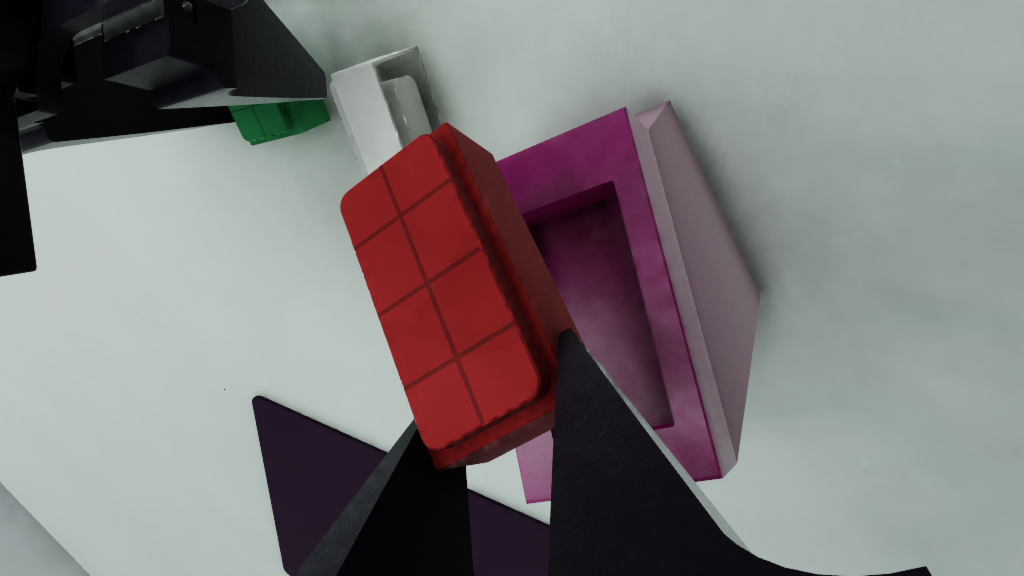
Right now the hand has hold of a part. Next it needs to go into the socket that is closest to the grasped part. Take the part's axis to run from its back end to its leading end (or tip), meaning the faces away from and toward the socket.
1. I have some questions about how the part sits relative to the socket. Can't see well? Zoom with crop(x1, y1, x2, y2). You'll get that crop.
crop(370, 50, 880, 560)
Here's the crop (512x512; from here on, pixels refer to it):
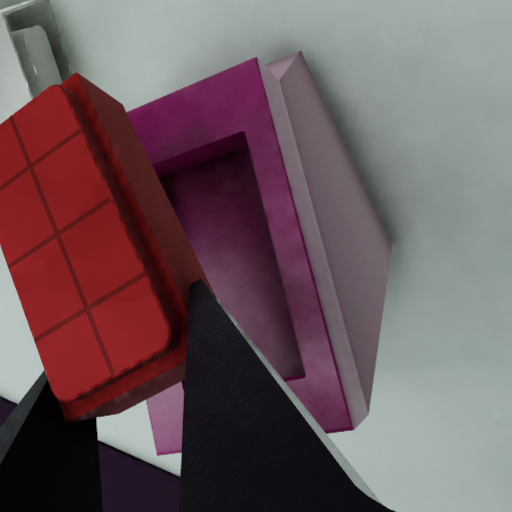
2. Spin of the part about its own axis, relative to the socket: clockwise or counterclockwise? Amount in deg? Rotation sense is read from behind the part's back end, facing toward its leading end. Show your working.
Across its leading end, its midline runs from (70, 139) to (176, 384)
Matched to the socket, that would run from (98, 124) to (142, 395)
So it's rolled about 15° counterclockwise
Answer: Counterclockwise, 15°
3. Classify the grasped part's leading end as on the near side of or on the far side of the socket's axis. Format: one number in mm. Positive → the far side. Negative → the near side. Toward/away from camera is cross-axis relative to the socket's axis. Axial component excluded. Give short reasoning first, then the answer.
Leading end at (119, 251), socket at (214, 265)
Gap along the axis ≈ 35.4 mm
Pushed straight in, it lands at (185, 259)
Its miss has a component of 29.5 px to the far side
Scale that way ≈ 3.39 px/mm
Offset = 29.5 / 3.39 = 8.7 mm
Answer: 8.7
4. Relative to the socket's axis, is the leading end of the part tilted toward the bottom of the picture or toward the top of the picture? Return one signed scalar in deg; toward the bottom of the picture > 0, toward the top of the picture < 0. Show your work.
Leading end at (119, 251)
20 mm back along its center line: (69, 237)
If it were straight, that would be at (67, 245)
The difference has a component of 8.6 px toward the top of the picture
At about 5.08 px/mm, that's 8.6 / 5.08 = 1.7 mm
Its back end leans asin(1.7 / 20) = 5° that way, so its leading end points toward the bottom of the picture
Answer: 5
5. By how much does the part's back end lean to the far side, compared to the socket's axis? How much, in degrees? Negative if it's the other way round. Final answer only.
-1
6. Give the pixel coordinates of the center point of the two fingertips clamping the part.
(138, 332)
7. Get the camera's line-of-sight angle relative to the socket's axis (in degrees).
22°
